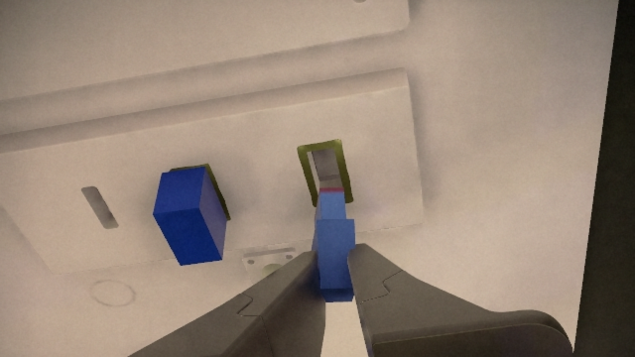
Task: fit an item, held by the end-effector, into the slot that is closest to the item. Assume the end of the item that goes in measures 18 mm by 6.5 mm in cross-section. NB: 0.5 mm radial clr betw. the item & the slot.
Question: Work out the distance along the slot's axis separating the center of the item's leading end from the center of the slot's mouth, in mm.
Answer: 5.0 mm

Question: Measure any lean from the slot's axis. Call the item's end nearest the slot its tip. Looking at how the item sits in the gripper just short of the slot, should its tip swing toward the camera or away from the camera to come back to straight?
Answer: Its tip should swing 15.9° away from the camera.

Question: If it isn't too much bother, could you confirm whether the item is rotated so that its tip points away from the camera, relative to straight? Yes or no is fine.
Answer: No

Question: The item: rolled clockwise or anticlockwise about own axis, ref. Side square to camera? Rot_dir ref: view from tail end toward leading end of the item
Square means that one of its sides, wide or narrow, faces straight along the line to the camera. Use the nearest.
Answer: Clockwise

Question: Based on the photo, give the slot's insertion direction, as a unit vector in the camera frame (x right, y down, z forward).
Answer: [-0.02, -0.69, 0.73]

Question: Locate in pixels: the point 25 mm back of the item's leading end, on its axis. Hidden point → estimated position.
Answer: (336, 291)

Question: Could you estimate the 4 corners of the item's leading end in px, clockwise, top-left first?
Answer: (319, 187), (343, 187), (336, 219), (313, 219)

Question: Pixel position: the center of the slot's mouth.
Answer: (326, 176)

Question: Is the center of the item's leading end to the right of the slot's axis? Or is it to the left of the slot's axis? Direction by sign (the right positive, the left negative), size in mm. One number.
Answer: 0.1

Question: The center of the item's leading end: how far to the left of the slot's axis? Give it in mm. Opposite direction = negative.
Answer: -0.1

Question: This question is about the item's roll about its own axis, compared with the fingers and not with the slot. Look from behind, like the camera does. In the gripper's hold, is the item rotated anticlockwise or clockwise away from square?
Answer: It's rotated clockwise by 15.8 degrees.

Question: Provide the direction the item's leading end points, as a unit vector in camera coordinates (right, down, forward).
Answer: [-0.07, -0.86, 0.51]

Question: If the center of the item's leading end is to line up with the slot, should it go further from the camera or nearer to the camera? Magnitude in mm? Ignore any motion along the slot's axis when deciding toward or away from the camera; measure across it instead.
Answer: Nearer, 5.8 mm

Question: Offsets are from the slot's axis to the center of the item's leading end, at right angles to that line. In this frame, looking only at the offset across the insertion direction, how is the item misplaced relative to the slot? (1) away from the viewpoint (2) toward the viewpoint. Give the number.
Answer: 1

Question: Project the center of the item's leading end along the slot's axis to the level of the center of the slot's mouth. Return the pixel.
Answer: (327, 191)

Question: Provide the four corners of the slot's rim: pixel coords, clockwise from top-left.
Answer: (305, 151), (333, 147), (345, 198), (319, 202)

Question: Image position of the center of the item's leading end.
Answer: (328, 204)

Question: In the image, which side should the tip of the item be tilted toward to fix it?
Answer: Right

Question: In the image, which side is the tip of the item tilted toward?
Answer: Left

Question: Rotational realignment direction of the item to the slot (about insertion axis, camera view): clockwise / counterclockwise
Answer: counterclockwise

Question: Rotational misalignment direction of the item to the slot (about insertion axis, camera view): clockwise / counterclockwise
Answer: clockwise
